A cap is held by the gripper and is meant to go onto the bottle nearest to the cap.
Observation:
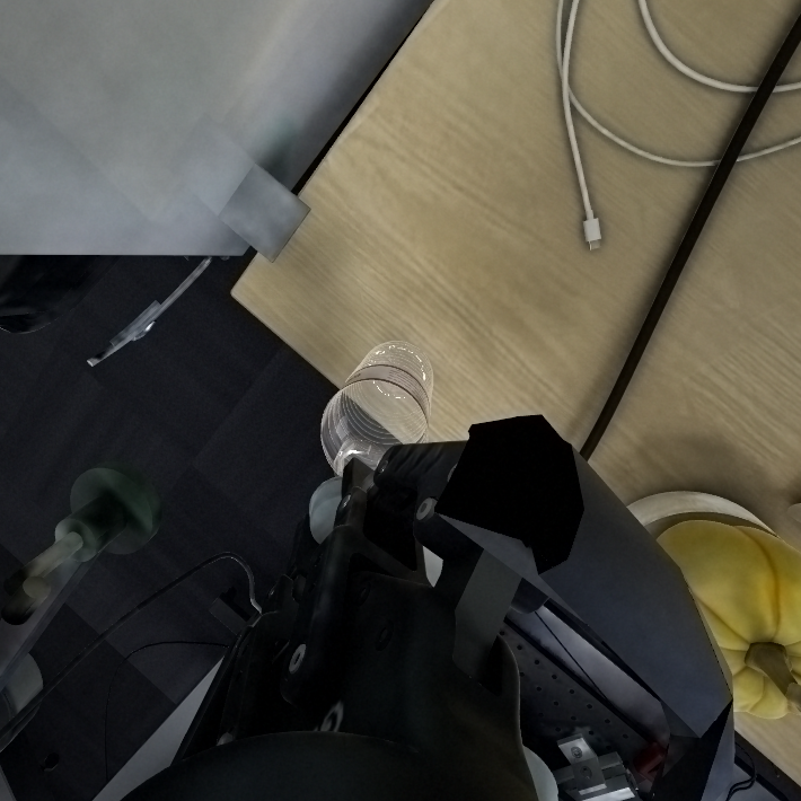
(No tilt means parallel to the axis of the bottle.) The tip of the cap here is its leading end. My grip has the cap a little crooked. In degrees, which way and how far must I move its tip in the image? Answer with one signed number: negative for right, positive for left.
-10°
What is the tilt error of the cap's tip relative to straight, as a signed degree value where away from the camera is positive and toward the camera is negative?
+7°
